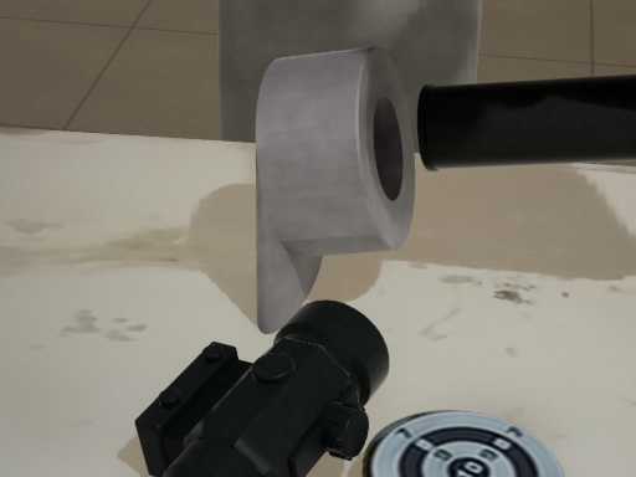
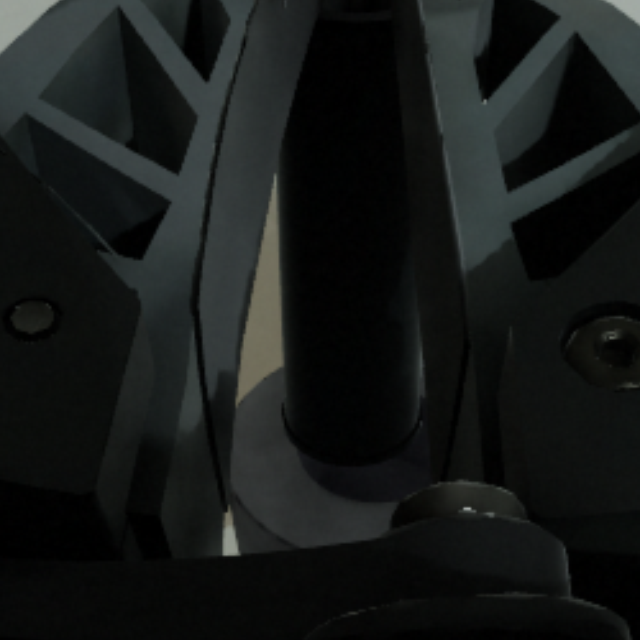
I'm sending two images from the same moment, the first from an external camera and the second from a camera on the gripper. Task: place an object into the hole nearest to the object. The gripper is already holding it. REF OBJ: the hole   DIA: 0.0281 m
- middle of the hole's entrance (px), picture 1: (388,148)
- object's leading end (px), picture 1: (426,128)
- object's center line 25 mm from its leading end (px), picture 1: (520,123)
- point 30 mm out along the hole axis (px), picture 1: (499,137)
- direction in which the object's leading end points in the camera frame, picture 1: [-0.95, 0.03, 0.32]
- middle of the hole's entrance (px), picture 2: (377,442)
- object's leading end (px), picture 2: (351,418)
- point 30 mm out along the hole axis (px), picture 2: (377,330)
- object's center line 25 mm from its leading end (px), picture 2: (353,315)
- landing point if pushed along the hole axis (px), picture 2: (352,453)
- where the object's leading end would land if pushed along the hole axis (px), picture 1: (389,132)
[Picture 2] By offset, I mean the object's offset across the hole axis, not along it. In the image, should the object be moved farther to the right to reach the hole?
Yes
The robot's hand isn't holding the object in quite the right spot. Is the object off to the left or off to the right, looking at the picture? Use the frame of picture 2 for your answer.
It's off to the left.
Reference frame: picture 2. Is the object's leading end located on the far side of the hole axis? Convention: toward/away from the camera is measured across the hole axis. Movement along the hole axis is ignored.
no
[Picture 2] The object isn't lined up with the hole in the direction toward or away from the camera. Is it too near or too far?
Too near
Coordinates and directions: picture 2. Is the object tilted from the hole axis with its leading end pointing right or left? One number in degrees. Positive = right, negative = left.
-1
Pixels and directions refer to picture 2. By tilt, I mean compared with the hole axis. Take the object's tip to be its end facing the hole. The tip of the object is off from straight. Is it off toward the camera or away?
toward
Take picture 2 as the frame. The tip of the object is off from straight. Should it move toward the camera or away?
away
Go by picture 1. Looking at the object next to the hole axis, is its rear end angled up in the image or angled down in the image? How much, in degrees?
3° down
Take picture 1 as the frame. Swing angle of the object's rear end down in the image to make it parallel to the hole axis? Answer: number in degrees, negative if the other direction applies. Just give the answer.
-3
